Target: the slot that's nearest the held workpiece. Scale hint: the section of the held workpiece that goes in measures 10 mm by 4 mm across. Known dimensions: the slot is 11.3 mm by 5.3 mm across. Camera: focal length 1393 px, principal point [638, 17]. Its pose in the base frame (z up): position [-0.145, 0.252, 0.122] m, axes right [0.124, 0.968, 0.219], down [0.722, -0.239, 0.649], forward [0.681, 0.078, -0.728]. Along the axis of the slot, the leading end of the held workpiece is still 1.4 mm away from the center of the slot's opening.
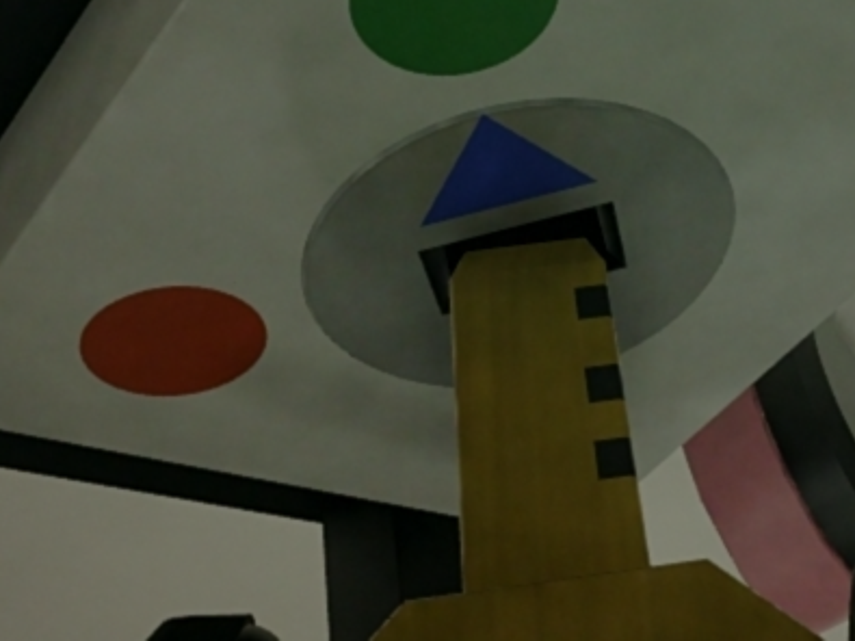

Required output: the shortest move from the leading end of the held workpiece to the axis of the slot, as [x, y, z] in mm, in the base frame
[2.6, -0.2, 0.0]

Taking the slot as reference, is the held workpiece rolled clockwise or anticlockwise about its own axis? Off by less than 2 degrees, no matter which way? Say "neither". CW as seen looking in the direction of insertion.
Clockwise

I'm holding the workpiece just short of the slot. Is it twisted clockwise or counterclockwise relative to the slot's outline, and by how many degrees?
Clockwise, 6 degrees.

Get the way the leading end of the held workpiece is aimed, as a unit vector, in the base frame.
[0.02, 0.08, -1.00]

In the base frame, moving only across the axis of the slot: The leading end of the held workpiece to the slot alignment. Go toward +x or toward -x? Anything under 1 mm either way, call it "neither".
+x

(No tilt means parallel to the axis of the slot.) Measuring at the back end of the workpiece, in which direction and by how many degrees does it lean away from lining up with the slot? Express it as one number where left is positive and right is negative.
+5°

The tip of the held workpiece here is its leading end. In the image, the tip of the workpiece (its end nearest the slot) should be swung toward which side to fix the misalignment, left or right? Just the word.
left

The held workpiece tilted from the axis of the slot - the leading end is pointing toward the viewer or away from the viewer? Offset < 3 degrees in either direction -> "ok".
ok

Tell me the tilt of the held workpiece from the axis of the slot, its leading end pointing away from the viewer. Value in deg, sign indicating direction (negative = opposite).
1

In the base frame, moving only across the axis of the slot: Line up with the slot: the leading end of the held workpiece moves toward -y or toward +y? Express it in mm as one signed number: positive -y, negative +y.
0.2

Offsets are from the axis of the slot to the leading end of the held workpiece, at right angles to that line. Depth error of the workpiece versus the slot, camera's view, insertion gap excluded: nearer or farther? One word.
nearer

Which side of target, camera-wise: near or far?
Near.

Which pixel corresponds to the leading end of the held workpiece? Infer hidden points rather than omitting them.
[525, 251]

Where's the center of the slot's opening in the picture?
[525, 259]

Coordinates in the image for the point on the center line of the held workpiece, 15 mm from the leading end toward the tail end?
[545, 451]

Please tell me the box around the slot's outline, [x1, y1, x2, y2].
[429, 209, 616, 307]

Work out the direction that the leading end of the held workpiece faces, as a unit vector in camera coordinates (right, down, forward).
[-0.14, -0.65, 0.75]

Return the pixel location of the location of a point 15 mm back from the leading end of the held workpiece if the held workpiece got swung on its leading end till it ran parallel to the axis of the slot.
[566, 449]

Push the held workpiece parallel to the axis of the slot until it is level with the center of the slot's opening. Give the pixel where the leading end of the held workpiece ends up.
[522, 235]
